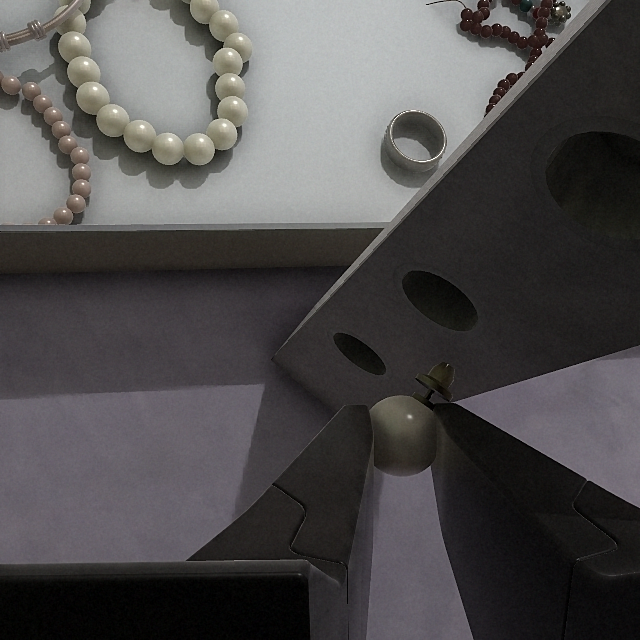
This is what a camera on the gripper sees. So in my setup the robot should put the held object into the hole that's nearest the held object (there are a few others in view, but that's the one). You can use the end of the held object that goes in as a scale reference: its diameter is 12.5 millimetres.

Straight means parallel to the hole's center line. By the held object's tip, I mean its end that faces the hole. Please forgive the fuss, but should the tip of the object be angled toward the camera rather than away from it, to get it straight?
No

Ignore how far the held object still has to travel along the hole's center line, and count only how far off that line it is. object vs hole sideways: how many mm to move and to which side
7.5 mm, left

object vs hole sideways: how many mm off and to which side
7.5 mm, right

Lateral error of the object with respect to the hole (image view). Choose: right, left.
Right

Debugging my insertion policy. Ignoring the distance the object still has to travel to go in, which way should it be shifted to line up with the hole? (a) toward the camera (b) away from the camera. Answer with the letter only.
b

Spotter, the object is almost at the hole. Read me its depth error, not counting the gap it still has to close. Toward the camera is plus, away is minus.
+1.8 mm

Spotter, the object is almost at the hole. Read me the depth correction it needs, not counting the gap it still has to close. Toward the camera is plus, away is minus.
-1.8 mm
